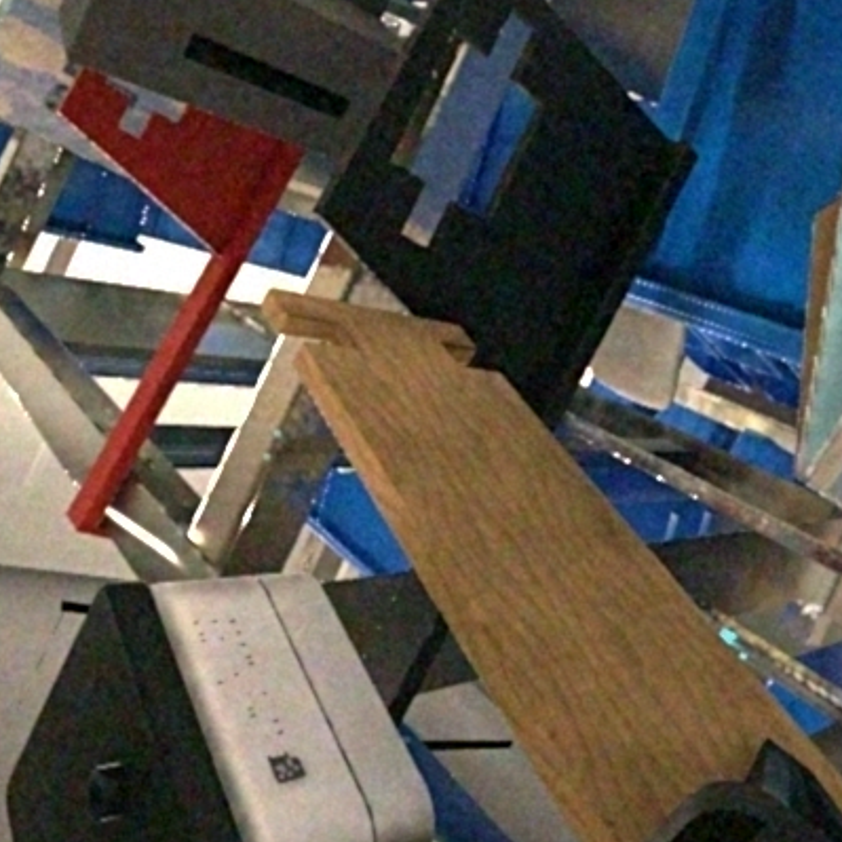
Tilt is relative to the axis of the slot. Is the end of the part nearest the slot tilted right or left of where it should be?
left

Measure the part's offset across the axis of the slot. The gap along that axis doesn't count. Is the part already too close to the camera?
Yes

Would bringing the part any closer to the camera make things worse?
Yes

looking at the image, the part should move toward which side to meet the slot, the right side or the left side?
the right side
